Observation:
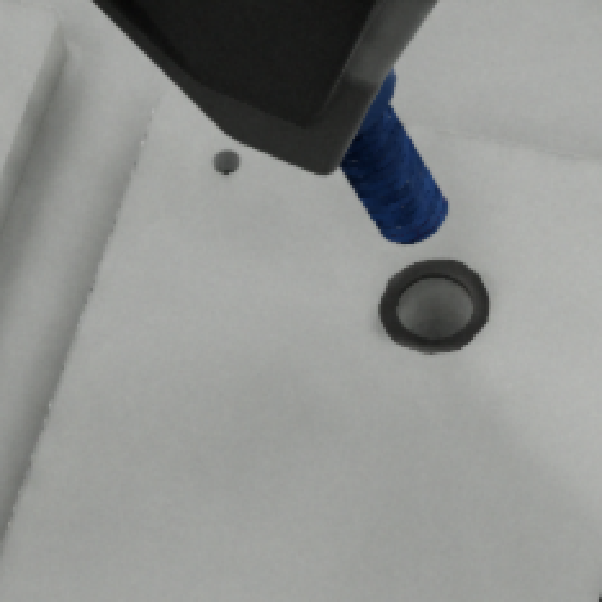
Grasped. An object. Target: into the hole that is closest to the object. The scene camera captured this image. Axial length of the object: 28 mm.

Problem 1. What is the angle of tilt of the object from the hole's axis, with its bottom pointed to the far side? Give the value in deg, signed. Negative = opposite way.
-7.8

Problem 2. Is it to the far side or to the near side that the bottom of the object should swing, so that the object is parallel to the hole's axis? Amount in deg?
Far side, 7.8 degrees
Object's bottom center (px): (414, 217)

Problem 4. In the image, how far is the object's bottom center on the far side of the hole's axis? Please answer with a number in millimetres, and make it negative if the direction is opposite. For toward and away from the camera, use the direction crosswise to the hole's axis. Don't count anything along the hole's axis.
0

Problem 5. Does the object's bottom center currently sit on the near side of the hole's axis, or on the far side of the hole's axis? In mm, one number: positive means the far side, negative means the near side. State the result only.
0
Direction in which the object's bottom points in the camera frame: [0.39, 0.54, 0.75]

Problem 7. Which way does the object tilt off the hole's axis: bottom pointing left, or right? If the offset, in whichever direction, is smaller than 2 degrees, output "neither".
Right

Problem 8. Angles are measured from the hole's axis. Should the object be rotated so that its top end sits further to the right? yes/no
yes
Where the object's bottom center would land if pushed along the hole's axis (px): (419, 304)
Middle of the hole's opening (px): (434, 306)
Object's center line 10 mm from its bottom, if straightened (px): (411, 166)
